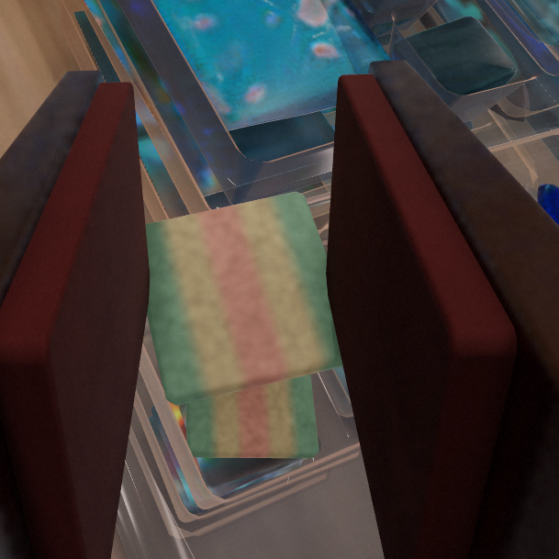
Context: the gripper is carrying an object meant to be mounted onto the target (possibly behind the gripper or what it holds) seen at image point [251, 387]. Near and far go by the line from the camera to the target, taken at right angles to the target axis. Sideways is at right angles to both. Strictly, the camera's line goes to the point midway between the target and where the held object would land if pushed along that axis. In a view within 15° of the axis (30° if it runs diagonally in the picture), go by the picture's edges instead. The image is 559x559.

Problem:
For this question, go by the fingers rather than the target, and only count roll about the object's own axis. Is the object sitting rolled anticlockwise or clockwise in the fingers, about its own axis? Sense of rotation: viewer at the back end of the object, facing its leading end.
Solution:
anticlockwise
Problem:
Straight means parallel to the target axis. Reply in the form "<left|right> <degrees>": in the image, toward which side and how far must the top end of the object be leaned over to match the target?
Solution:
right 11
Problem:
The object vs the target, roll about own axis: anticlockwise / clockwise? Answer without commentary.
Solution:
anticlockwise
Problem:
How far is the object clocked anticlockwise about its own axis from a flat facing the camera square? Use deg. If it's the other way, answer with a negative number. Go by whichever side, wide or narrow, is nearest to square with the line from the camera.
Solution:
15
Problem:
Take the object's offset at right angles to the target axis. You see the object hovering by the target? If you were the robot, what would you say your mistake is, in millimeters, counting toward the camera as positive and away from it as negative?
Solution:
+8.3 mm
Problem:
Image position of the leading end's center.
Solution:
[239, 298]
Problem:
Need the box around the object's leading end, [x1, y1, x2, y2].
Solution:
[130, 201, 360, 409]
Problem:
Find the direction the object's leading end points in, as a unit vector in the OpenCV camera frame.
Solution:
[0.04, 0.48, 0.88]
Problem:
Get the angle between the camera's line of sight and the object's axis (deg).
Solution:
28 deg
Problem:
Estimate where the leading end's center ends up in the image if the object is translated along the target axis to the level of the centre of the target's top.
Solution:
[187, 407]
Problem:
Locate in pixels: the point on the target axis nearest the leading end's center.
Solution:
[325, 275]
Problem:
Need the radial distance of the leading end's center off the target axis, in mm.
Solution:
10.9 mm
